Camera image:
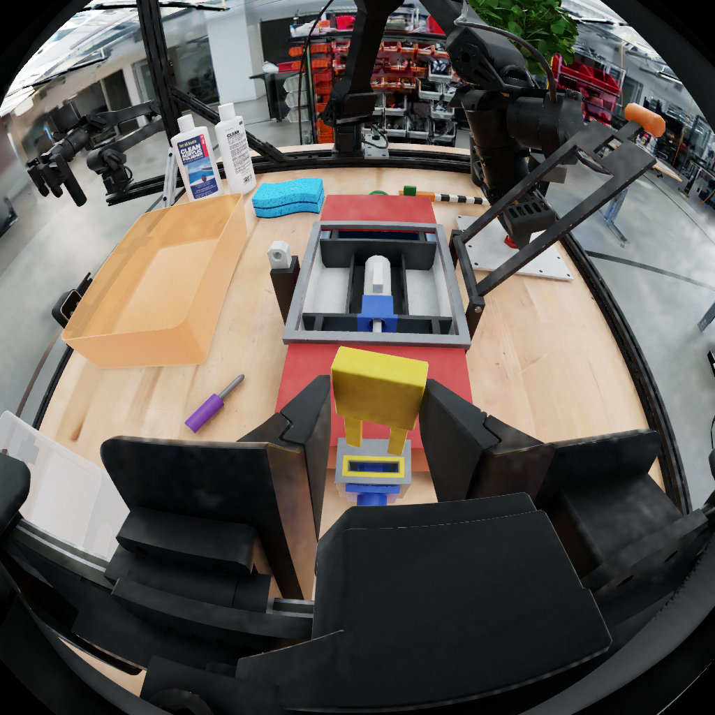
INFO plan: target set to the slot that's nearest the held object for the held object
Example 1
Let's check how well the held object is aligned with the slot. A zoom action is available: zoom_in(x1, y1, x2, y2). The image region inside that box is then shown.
zoom_in(270, 320, 460, 510)
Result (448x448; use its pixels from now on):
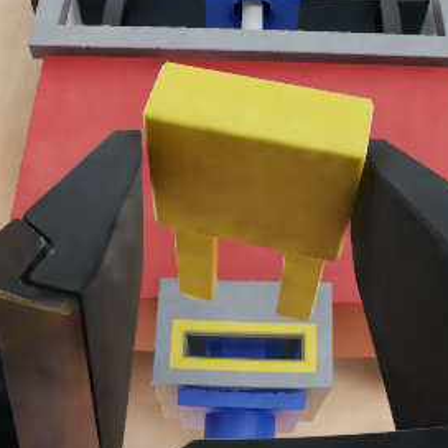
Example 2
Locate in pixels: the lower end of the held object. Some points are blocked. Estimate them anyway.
(245, 306)
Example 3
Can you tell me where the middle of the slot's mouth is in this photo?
(243, 346)
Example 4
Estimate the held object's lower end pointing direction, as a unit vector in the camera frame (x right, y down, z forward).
[0.01, 0.67, 0.74]
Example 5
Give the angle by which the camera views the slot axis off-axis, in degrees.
16
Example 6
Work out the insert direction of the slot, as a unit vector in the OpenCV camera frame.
[0.02, 0.58, 0.82]
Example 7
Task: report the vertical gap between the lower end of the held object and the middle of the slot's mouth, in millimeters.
30.0
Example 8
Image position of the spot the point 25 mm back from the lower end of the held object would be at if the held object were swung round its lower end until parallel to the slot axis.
(249, 259)
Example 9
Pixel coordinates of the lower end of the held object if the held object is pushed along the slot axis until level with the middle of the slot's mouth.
(242, 347)
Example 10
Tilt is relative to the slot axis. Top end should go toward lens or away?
toward
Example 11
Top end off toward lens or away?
away
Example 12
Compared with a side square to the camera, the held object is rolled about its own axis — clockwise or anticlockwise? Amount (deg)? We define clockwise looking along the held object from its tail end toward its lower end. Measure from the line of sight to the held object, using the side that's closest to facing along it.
9° clockwise
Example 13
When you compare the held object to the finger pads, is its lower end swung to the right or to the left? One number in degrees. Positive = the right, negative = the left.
1
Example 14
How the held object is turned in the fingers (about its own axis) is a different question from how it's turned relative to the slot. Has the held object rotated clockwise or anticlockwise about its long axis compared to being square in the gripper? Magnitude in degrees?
15° clockwise
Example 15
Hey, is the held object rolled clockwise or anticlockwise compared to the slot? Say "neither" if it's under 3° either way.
clockwise
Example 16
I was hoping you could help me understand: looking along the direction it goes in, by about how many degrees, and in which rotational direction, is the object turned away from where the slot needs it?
12° clockwise
